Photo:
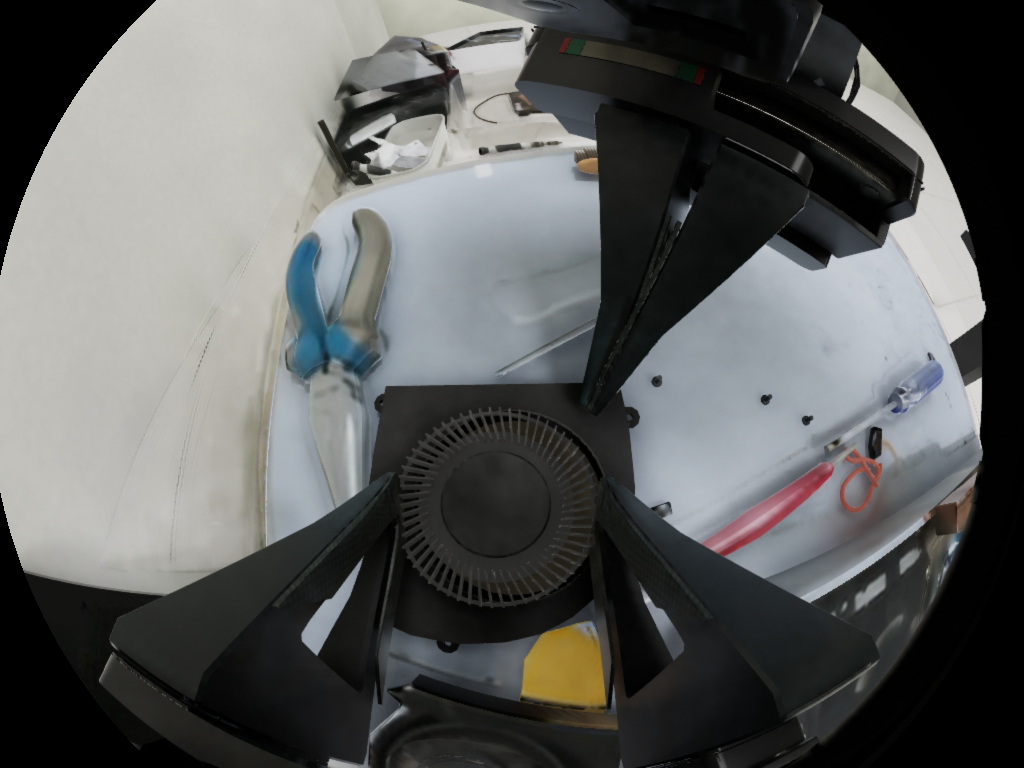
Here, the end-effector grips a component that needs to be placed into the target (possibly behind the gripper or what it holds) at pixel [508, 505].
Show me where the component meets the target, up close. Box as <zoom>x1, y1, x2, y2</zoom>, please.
<zoom>330, 330, 670, 670</zoom>
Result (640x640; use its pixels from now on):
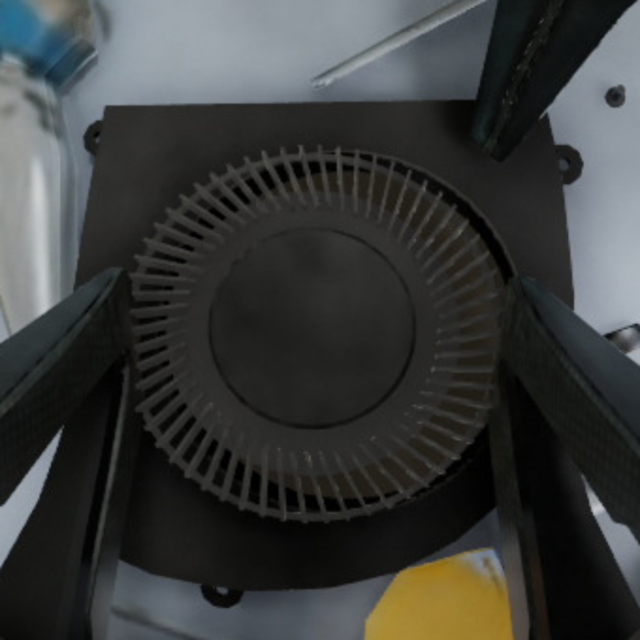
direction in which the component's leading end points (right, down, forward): [-0.02, 0.47, 0.88]
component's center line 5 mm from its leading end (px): (311, 325)
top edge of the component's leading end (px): (314, 155)
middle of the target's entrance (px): (336, 331)
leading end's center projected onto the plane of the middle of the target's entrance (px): (318, 332)
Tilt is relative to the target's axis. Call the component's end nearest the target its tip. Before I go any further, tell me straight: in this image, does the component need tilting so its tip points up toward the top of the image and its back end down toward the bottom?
Yes
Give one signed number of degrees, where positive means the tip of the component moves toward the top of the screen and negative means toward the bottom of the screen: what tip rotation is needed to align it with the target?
7
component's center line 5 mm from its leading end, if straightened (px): (307, 329)
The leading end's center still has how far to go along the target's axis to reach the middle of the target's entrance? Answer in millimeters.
Unclear when looking along the axis: roughly 3 to 15 mm. A side view would help.
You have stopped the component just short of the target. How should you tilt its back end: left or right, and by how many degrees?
Left, 7°
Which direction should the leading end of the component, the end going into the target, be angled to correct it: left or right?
right
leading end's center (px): (312, 330)
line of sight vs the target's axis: 7°
